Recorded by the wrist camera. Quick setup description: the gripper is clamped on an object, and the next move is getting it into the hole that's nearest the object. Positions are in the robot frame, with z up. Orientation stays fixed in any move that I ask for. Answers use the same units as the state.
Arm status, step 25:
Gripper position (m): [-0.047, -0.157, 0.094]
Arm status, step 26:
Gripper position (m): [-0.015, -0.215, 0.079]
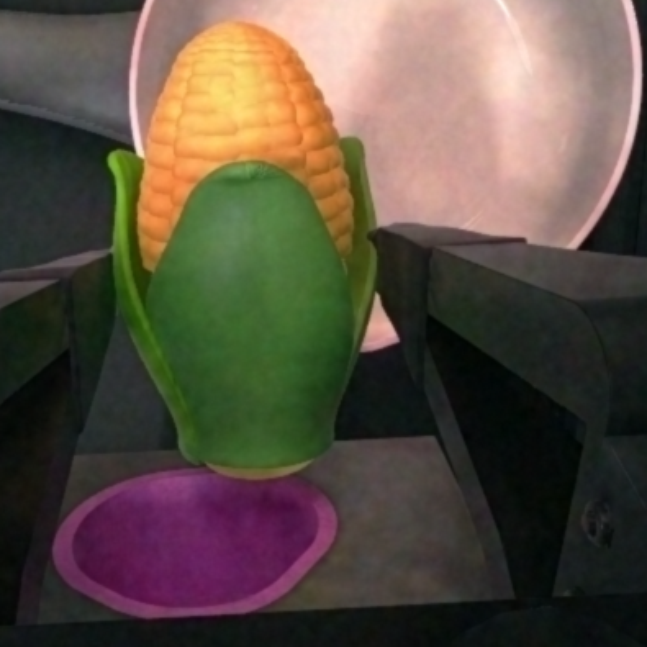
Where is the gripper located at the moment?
[-0.015, -0.215, 0.079]
